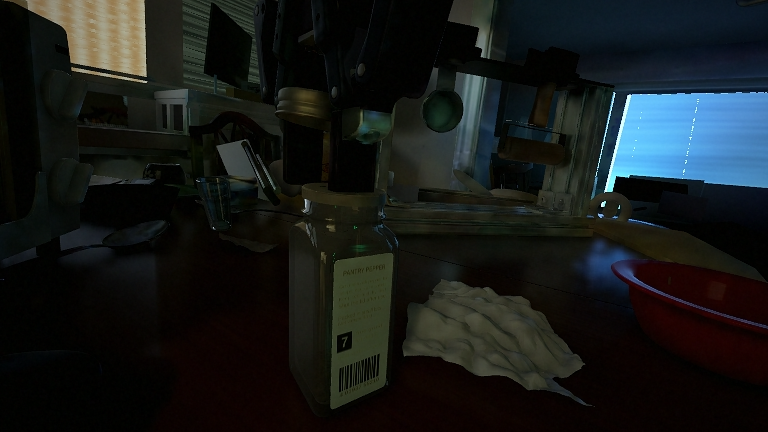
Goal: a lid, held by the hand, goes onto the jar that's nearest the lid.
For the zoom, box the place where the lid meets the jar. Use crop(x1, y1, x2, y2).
crop(210, 60, 410, 260)
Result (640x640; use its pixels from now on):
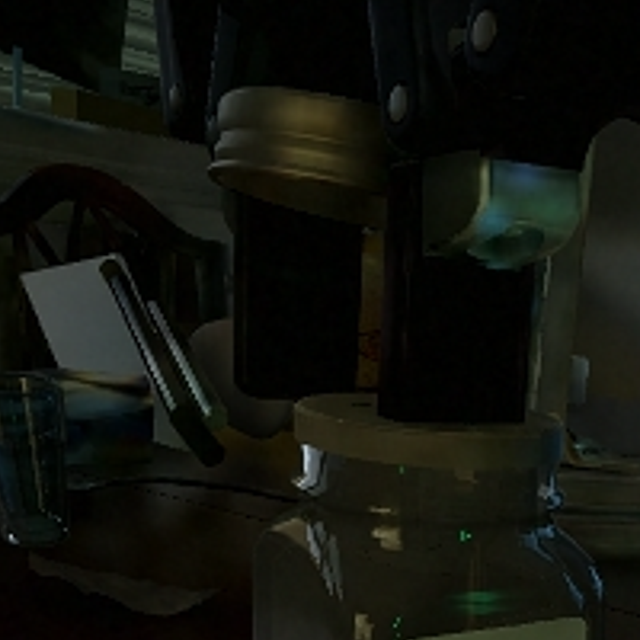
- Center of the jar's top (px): (430,409)
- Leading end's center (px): (359,212)
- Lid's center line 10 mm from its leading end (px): (369,146)
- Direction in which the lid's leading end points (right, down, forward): [-0.18, 0.98, 0.11]
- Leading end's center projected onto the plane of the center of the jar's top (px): (348,393)
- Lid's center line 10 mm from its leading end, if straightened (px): (363,145)
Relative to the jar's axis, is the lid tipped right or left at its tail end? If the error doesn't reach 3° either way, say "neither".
Right
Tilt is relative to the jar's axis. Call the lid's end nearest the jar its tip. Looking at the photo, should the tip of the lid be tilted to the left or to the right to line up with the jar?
To the right.
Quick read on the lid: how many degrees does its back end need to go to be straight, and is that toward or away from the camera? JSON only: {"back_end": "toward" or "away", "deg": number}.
{"back_end": "toward", "deg": 4}
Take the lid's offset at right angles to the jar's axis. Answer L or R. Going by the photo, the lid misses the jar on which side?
L
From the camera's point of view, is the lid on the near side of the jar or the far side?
The far side.
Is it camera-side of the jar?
No.
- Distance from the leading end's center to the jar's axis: 17.8 mm
